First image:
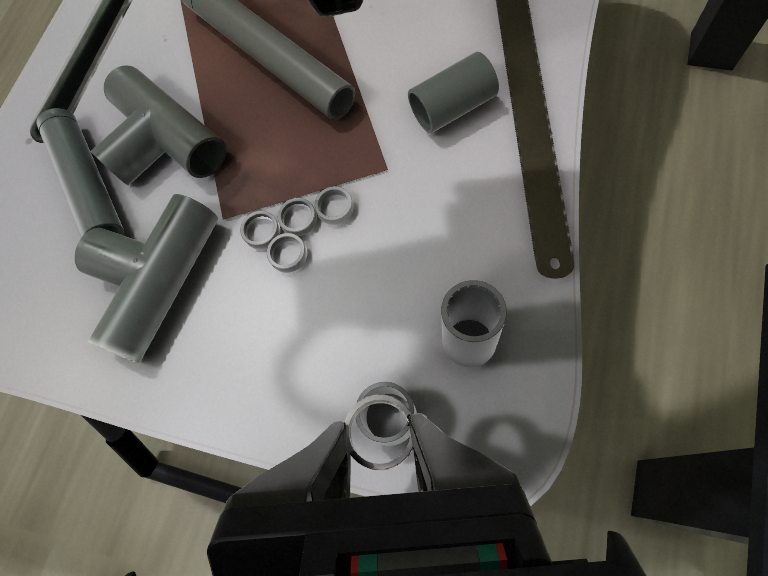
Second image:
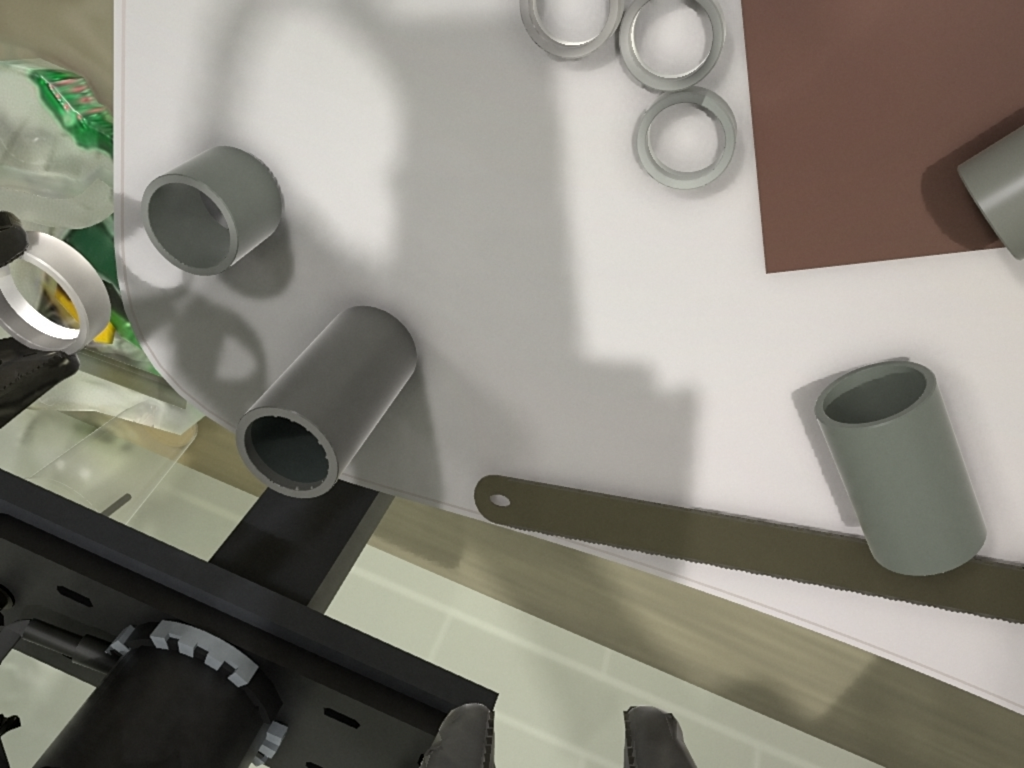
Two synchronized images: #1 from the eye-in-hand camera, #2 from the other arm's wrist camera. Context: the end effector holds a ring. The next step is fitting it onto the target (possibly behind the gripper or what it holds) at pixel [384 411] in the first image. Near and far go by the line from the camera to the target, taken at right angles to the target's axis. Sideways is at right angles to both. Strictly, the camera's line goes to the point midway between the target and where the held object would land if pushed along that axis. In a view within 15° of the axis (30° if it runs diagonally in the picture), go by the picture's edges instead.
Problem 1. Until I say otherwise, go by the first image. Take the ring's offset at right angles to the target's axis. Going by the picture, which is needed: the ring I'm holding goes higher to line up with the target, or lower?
higher
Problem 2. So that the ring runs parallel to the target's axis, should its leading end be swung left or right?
right
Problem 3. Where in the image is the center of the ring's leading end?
(380, 433)
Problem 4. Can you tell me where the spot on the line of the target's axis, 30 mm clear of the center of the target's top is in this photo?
(375, 401)
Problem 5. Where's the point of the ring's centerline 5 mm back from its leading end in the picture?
(379, 432)
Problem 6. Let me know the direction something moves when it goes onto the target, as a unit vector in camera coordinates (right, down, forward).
[0.11, 0.34, 0.94]
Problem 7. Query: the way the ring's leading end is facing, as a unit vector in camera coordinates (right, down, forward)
[0.04, 0.34, 0.94]
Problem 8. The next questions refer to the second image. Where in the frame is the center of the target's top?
(188, 226)
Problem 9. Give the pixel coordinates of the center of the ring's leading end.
(56, 285)
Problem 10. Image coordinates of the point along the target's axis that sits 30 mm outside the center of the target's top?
(107, 280)
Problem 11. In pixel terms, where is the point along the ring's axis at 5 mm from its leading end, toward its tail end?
(40, 297)
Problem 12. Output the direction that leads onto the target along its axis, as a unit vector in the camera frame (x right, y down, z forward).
[0.27, -0.52, 0.81]
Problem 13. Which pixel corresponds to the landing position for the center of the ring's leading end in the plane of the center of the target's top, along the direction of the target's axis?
(147, 228)
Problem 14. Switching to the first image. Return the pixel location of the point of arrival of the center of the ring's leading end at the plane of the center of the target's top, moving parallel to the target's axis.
(389, 439)
